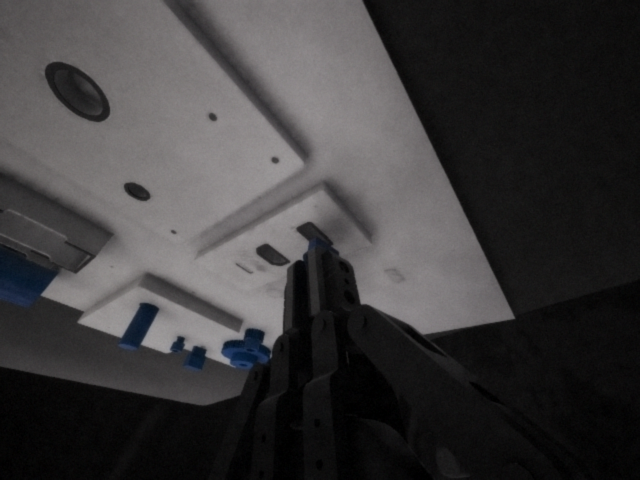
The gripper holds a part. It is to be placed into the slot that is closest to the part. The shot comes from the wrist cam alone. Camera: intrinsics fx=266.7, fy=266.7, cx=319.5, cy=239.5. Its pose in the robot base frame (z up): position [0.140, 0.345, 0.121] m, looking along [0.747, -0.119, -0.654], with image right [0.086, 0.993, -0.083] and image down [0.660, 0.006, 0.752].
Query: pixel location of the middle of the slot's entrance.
(315, 236)
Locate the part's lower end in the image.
(324, 247)
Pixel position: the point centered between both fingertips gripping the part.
(316, 273)
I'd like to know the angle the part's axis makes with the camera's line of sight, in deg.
43
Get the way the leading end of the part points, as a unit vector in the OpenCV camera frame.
[0.06, -0.66, 0.75]
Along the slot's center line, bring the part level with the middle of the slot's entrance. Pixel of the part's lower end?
(325, 237)
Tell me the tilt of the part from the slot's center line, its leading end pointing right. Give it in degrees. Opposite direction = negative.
-1
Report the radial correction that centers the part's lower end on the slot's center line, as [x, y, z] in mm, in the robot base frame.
[-0.3, -6.0, 0.0]
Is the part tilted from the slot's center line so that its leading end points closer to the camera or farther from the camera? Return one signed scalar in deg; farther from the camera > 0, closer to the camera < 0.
7
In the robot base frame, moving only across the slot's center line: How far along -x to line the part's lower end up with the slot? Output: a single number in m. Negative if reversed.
0.0003
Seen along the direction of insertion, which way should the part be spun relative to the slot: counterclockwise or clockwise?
It should be spun clockwise.
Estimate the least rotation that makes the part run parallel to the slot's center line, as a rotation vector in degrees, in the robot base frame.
[2, 7, 0]
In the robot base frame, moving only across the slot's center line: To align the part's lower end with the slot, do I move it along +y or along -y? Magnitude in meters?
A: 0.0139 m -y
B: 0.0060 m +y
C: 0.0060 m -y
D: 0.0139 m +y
C
